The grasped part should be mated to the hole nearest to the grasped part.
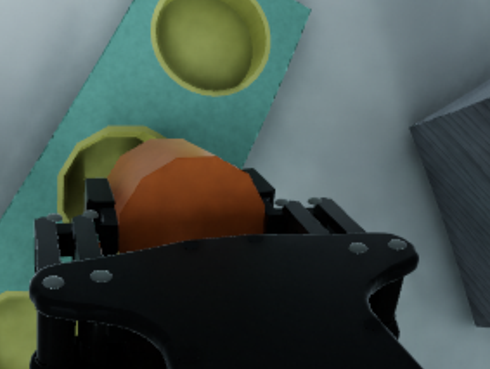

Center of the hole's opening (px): (127, 193)
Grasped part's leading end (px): (163, 198)
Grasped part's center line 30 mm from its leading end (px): (185, 221)
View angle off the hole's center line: 10.0°
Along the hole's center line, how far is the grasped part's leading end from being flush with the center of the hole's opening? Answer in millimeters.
Can't tell exactly from nearly end-on: probably 8 to 31 mm. A look from the side would settle it.
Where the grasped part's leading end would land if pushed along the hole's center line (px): (156, 200)
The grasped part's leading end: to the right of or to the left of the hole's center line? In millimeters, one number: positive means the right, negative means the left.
+10
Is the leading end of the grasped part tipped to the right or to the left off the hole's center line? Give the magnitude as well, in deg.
Right, 0.7°
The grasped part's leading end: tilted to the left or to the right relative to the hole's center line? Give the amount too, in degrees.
Right, 0.7°
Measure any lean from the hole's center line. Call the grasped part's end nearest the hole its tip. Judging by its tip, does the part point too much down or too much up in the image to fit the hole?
up
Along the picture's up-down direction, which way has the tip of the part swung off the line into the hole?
Upward
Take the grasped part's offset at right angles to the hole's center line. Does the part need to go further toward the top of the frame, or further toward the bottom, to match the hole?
Further toward the top
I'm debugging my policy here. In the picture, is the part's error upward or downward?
Downward
